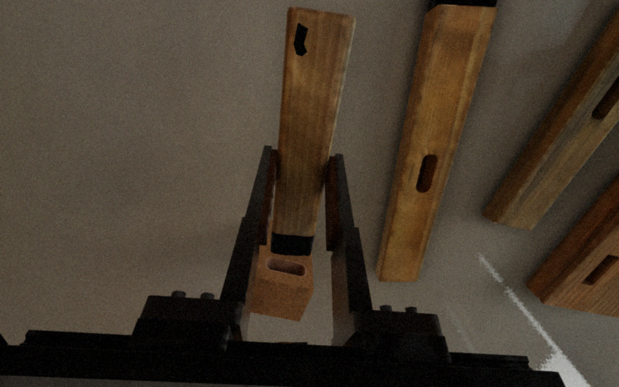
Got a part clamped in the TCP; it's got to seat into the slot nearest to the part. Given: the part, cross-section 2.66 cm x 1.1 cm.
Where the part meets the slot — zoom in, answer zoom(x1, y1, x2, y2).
zoom(210, 80, 460, 330)
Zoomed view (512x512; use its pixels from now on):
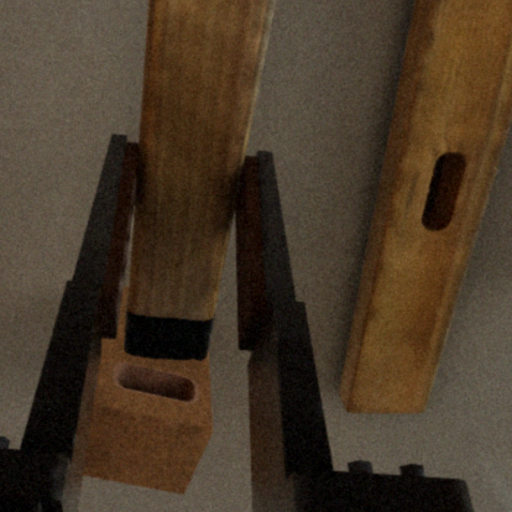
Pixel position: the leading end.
[165, 348]
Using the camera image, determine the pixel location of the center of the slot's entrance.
[156, 382]
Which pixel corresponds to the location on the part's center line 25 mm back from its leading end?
[173, 290]
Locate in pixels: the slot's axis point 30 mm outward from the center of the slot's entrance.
[182, 314]
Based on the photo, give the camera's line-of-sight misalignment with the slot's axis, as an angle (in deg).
48
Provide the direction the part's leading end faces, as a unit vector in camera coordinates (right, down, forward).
[-0.13, 0.80, 0.59]
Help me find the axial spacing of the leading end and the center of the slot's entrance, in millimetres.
20.3
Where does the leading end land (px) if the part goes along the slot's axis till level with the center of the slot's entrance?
[148, 393]
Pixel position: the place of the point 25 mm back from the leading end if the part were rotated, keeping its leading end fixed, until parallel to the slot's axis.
[189, 285]
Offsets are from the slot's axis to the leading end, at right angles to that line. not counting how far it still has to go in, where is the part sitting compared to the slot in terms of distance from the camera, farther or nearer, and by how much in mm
nearer, 6.5 mm
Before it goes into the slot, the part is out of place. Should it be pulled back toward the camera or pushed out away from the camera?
Pushed out
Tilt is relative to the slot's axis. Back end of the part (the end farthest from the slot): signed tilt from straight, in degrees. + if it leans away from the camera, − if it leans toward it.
-10°
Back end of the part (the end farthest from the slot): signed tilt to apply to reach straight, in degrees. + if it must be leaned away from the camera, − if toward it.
10°
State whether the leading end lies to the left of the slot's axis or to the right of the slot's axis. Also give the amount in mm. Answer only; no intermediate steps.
1.1 mm left
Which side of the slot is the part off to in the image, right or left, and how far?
Left, 1.1 mm
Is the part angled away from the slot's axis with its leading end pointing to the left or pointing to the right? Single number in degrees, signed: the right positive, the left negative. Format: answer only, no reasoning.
9
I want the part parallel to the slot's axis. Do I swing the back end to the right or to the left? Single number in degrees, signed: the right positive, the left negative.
9
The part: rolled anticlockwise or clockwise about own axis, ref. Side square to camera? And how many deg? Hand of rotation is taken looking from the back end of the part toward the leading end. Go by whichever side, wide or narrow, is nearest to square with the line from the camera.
4° anticlockwise
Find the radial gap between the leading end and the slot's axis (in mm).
6.6
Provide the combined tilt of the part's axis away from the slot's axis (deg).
14
